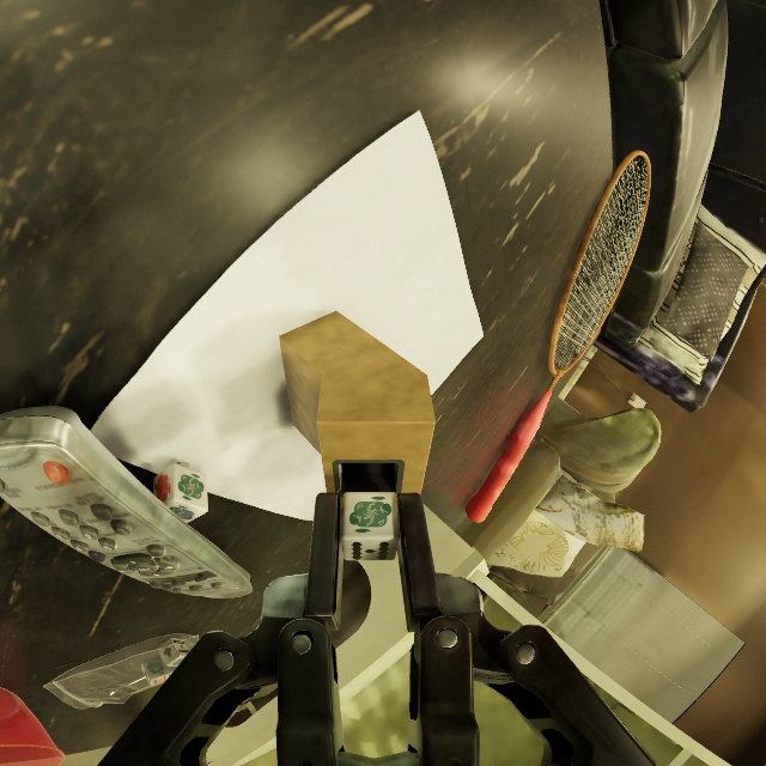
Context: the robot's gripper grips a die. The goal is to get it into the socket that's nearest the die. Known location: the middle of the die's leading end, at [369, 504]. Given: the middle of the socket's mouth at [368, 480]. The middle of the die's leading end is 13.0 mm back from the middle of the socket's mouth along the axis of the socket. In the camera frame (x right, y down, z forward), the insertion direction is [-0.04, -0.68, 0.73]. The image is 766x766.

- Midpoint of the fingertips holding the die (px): [369, 508]
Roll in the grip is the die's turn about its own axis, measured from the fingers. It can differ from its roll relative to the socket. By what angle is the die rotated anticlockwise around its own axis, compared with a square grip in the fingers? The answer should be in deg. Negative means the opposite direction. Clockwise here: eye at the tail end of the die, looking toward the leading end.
-0.7
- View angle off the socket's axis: 56.7°
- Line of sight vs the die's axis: 58.5°
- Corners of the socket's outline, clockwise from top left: [338, 463], [399, 463], [395, 494], [341, 494]
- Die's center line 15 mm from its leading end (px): [370, 547]
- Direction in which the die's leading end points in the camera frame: [-0.04, -0.66, 0.75]
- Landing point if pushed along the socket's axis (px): [369, 470]
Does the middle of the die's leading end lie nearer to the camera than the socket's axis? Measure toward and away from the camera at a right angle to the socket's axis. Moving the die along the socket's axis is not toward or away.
Yes
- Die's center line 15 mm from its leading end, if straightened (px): [370, 548]
